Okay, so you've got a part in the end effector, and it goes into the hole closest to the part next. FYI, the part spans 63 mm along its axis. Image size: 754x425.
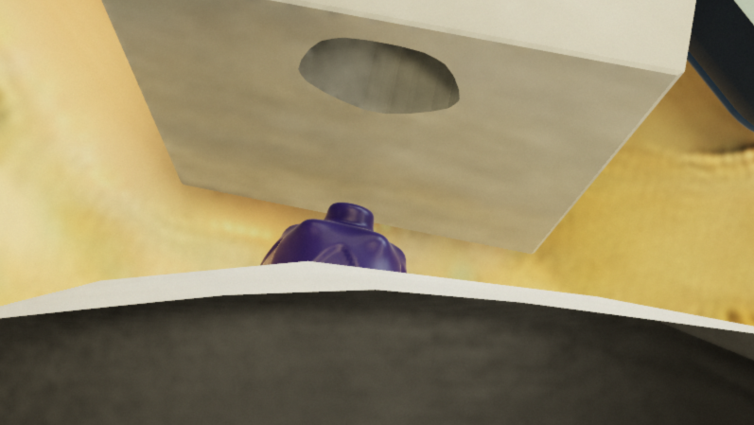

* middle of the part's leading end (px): [353, 205]
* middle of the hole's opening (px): [379, 79]
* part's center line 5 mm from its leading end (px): [345, 237]
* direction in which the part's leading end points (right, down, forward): [0.23, -0.97, 0.05]
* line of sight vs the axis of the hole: 65.8°
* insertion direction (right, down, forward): [0.21, -0.96, 0.16]
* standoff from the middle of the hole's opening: 21.5 mm
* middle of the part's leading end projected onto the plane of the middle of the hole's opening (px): [381, 74]
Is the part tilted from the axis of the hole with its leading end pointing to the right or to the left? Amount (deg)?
right, 0.9°
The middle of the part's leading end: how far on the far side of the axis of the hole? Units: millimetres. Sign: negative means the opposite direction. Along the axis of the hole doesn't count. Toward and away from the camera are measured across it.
-1.9
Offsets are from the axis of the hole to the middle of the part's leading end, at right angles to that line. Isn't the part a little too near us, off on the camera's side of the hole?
Yes
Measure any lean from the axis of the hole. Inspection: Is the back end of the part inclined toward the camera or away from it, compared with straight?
The back end is inclined 6.4° away from the camera.
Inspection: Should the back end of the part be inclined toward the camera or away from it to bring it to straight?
The back end should be inclined 6.4° toward the camera.
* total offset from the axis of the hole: 1.9 mm
